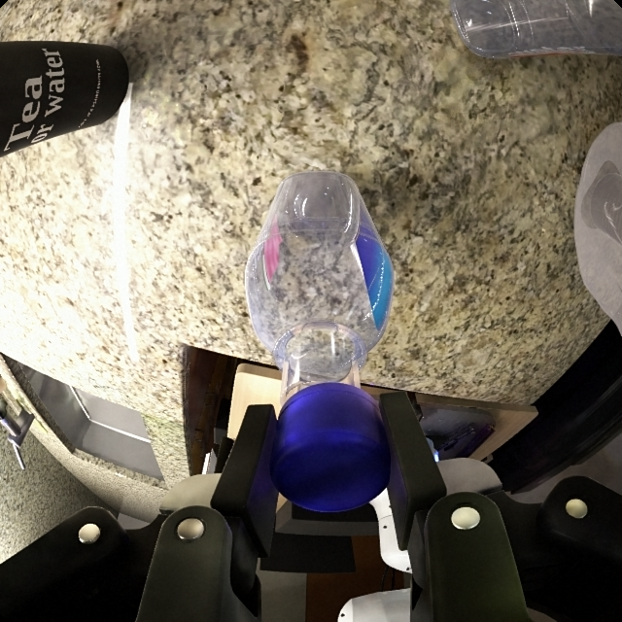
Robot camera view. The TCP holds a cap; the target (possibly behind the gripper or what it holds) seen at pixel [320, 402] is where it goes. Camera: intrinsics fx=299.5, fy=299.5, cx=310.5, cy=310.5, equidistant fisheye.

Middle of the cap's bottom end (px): (330, 426)
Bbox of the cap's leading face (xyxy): [277, 381, 383, 463]
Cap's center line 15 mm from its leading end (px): (331, 462)
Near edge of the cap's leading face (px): (330, 381)
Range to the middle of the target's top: 9.3 cm
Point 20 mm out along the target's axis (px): (320, 462)
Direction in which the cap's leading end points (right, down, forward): [0.03, -0.28, 0.96]
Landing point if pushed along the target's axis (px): (330, 403)
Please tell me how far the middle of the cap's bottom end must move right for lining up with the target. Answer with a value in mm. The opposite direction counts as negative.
-2.9
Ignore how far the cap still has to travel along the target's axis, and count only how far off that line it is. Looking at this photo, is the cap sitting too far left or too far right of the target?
It's sitting too far right.
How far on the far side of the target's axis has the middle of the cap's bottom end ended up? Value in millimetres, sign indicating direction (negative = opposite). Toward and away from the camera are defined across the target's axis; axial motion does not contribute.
+0.3
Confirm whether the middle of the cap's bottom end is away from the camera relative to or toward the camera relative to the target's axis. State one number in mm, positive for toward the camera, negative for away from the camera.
-0.3
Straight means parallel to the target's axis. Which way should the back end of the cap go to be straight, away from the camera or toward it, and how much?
Away from the camera, 22.3 degrees.
